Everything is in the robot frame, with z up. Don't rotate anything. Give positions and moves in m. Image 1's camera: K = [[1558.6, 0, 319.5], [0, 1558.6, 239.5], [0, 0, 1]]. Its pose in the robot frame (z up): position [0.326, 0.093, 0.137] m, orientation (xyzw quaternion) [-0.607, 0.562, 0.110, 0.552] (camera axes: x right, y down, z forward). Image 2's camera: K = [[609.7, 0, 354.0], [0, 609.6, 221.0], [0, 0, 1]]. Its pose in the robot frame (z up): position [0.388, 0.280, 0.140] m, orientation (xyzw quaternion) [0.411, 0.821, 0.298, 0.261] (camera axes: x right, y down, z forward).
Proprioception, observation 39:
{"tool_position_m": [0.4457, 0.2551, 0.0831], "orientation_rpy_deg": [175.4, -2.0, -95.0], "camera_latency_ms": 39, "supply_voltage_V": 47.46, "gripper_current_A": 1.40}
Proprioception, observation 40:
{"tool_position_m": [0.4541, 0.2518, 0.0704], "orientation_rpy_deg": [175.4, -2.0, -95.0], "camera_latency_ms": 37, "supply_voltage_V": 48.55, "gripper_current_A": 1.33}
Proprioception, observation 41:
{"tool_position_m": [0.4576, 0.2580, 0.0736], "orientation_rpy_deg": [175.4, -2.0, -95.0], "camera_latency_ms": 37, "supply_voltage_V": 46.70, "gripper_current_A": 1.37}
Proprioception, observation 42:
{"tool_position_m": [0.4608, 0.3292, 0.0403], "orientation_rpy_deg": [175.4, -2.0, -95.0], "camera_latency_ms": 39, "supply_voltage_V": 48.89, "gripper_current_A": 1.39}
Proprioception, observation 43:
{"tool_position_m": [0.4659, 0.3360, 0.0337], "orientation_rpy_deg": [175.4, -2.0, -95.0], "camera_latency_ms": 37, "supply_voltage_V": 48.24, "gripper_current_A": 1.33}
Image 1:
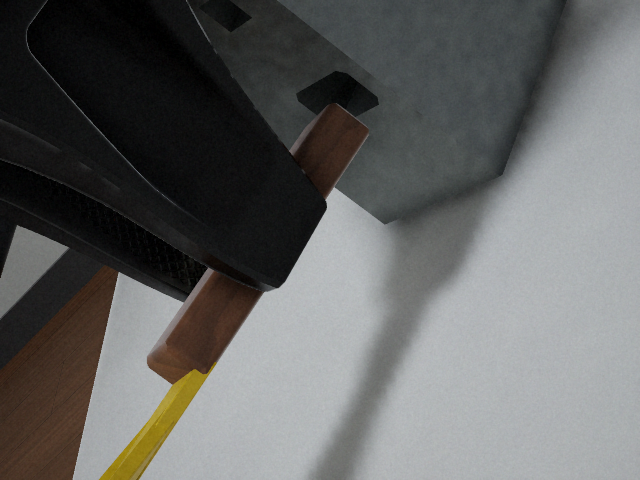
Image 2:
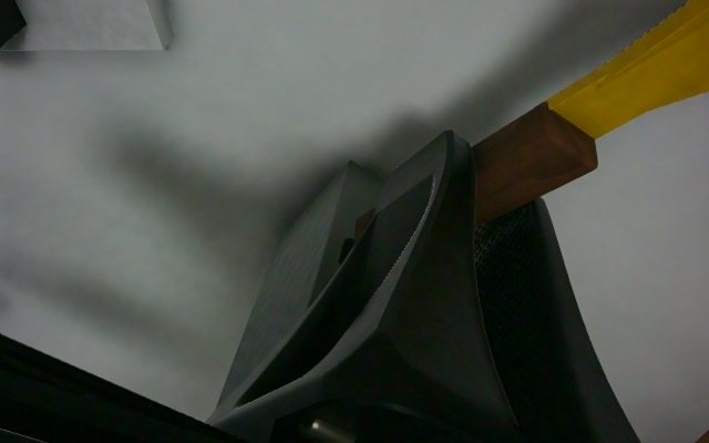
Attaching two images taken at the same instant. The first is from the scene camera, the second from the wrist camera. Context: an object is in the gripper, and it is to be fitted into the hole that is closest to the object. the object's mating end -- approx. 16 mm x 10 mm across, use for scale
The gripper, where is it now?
[0.4659, 0.3360, 0.0337]
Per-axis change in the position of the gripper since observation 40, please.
[0.0118, 0.0842, -0.0367]
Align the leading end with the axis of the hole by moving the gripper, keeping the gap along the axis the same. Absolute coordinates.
[0.4659, 0.3385, 0.0356]
